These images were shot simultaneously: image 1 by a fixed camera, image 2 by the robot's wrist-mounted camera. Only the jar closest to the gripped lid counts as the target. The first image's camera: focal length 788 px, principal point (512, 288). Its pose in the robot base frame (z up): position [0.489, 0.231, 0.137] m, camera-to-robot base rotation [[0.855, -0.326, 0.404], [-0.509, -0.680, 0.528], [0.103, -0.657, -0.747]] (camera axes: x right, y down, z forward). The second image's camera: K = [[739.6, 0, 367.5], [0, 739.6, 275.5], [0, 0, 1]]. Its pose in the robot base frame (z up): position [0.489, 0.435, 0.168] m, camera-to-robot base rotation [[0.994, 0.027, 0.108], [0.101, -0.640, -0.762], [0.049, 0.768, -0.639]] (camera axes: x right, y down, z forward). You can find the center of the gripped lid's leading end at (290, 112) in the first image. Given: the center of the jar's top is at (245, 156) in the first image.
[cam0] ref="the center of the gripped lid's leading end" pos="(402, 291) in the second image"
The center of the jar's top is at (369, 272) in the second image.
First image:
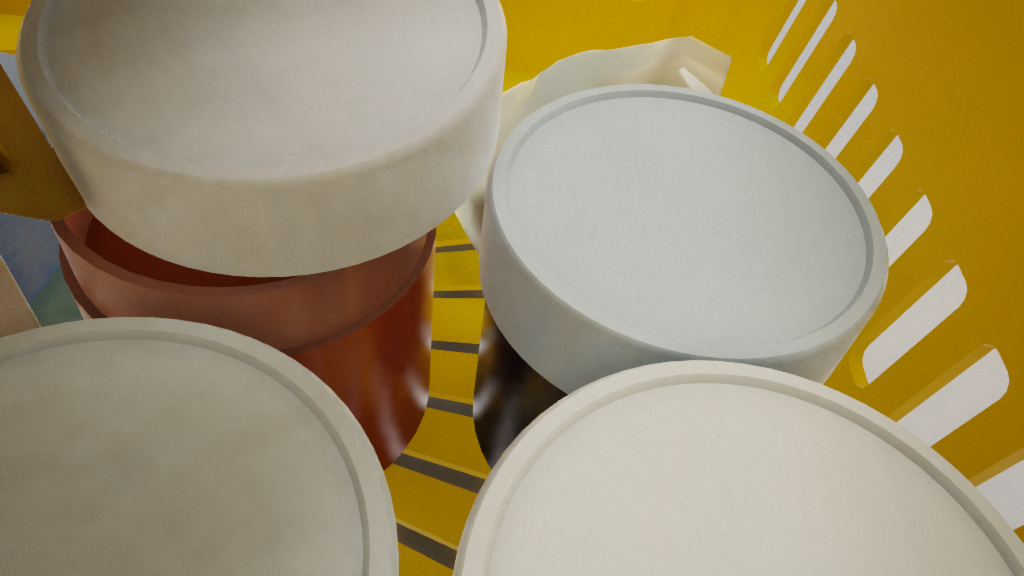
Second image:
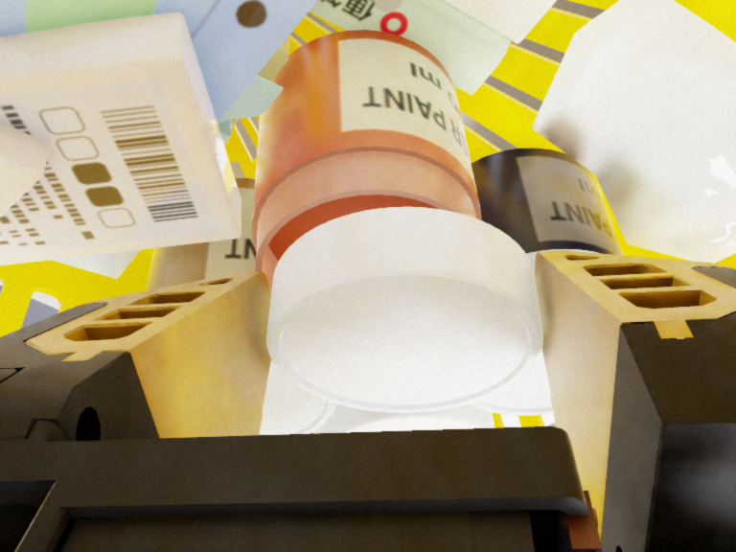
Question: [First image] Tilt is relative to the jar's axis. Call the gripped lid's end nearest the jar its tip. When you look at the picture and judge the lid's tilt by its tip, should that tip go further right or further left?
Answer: The tip should go further left.
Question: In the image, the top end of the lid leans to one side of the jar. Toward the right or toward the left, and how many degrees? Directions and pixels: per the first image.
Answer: Toward the left, 2°
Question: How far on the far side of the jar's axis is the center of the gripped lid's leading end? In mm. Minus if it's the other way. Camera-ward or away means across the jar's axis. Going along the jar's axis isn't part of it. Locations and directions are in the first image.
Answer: 1.6
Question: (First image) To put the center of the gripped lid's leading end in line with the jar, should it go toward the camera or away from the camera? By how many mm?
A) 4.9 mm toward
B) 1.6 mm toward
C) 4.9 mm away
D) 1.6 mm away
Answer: B
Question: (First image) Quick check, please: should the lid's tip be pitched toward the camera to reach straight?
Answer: Yes
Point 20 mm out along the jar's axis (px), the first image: (219, 18)
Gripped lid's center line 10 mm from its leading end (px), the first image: (279, 48)
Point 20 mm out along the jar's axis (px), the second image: (375, 350)
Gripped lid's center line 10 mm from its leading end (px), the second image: (403, 332)
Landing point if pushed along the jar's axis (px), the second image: (401, 272)
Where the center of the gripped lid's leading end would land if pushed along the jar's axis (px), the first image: (294, 144)
